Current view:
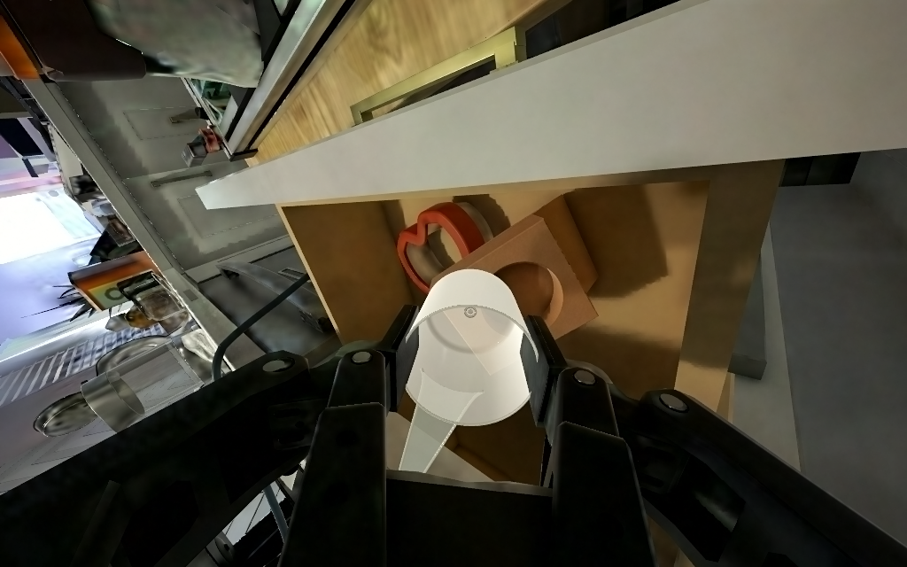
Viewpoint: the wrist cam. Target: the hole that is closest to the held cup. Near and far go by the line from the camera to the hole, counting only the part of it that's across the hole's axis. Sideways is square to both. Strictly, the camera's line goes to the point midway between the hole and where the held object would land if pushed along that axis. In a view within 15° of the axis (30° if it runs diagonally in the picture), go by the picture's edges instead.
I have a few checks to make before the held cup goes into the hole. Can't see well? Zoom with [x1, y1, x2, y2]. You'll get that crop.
[340, 180, 630, 470]
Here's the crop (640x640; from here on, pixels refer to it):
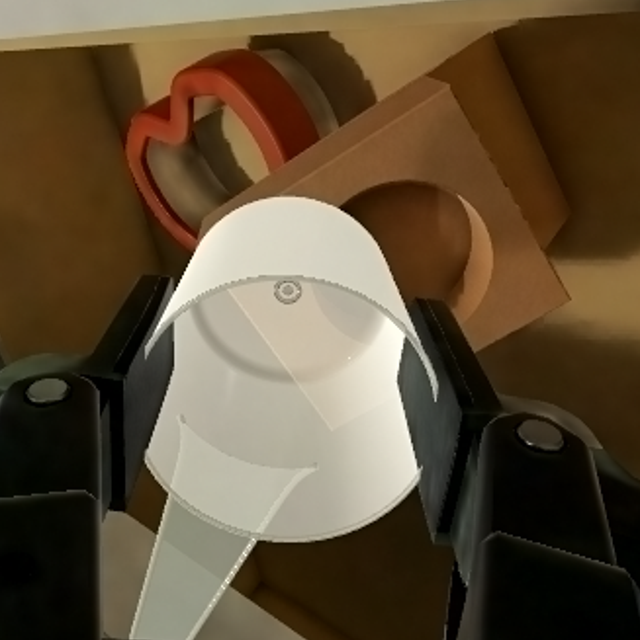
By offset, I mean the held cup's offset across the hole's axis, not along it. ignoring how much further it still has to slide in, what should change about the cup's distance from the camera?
make it farther
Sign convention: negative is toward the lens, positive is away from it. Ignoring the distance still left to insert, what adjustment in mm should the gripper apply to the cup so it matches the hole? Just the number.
14.6
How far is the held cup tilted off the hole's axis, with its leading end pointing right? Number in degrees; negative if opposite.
3
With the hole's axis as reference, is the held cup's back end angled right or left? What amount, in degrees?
left, 3°
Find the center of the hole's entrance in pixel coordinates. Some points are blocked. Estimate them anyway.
[401, 268]
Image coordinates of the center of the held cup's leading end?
[287, 289]
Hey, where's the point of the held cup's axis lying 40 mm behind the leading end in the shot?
[284, 387]
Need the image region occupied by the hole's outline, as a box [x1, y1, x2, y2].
[310, 180, 492, 348]
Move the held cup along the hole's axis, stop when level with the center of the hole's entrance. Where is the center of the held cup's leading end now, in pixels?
[283, 252]
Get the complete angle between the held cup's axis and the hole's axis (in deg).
3°
